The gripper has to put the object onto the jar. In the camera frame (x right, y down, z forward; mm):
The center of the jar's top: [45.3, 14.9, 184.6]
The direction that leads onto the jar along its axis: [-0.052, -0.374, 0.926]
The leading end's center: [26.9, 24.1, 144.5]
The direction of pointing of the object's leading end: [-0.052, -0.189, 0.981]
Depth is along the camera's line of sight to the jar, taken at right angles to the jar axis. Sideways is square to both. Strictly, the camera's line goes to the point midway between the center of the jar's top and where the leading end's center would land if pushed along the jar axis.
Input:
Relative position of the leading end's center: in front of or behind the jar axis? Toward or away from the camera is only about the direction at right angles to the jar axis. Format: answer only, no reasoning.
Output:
In front

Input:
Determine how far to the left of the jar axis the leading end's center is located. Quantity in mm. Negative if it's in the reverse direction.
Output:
14.9

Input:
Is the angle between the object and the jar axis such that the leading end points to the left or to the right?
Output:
Left

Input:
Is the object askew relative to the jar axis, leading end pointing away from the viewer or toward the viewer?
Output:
Away
